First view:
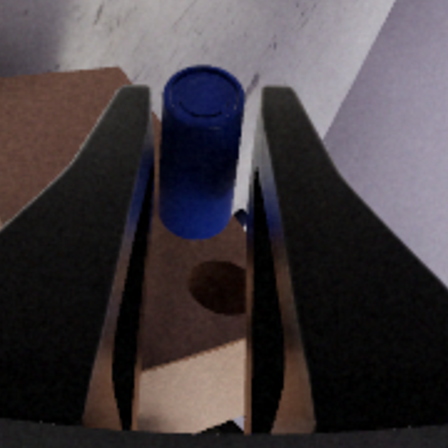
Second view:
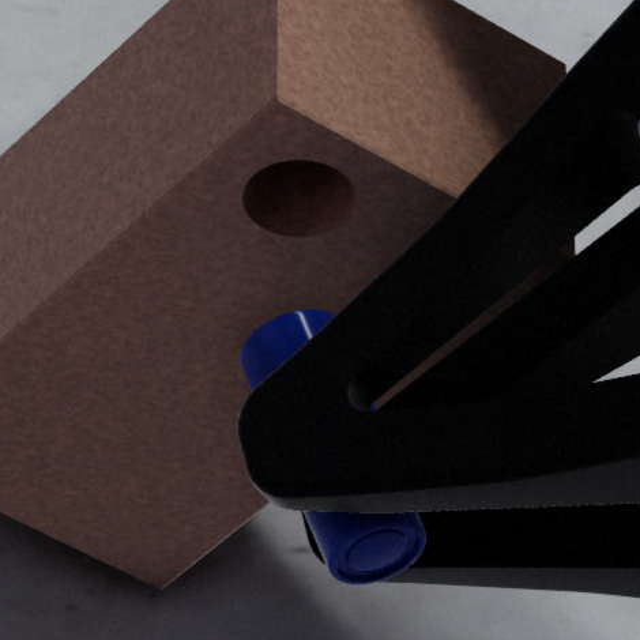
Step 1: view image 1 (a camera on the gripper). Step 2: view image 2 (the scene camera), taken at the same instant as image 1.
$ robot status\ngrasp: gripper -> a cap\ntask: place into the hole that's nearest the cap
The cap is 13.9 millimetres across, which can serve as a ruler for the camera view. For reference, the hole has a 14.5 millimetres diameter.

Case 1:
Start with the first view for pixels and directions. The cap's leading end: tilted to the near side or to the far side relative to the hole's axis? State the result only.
far side
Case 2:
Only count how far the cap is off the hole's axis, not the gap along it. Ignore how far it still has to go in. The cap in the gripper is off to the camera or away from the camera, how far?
Away from the camera, 2.3 mm.
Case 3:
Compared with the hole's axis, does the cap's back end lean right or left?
left
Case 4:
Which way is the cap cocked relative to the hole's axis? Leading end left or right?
right
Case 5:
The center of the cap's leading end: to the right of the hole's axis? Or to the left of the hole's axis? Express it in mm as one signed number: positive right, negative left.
-10.3
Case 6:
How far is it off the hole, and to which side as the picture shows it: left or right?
10.3 mm to the left
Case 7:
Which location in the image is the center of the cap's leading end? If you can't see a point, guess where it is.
(194, 208)
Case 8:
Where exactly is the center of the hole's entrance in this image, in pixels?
(223, 287)
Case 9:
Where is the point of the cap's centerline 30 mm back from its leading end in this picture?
(202, 110)
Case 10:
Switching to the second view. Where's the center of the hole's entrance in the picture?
(299, 198)
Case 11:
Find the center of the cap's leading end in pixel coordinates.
(290, 344)
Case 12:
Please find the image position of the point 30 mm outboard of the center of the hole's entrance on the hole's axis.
(299, 377)
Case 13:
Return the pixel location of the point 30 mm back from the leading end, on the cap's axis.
(367, 528)
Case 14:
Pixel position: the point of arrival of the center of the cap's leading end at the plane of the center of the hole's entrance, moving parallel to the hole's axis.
(291, 254)
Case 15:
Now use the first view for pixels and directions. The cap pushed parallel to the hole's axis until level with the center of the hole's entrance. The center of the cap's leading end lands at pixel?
(176, 262)
